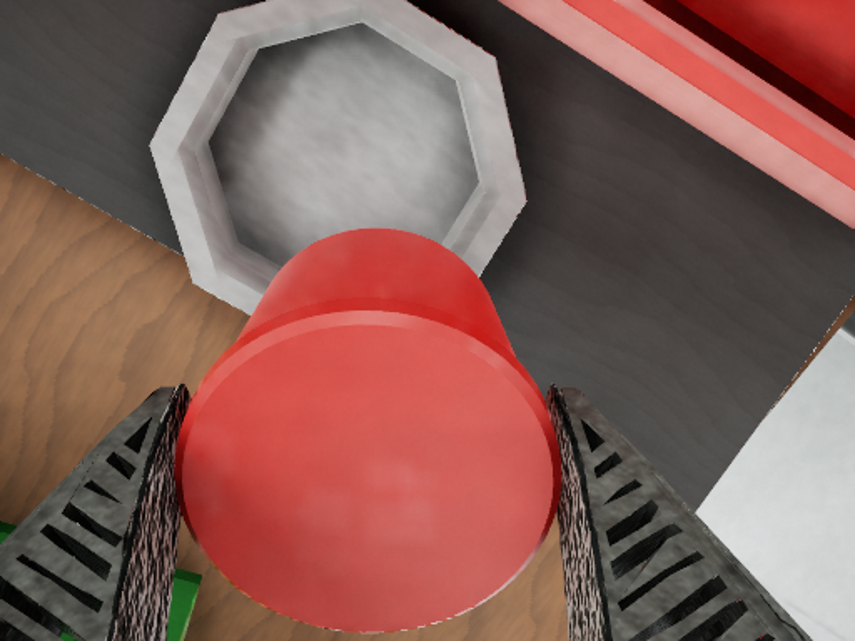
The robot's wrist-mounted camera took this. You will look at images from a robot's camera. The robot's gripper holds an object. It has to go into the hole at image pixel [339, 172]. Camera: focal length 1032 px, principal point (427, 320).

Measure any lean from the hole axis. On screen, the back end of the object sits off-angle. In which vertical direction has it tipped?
Down

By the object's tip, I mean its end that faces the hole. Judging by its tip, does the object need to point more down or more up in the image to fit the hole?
down

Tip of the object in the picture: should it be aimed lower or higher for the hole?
lower

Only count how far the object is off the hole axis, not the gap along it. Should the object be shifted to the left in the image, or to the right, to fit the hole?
It should be shifted to the left.

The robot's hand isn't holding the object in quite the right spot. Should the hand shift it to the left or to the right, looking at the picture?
It should shift it to the left.

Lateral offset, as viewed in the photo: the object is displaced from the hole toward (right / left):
Right

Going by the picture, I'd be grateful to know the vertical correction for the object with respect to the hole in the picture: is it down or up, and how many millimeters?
Up, 18.5 mm

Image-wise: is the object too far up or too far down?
Too far down
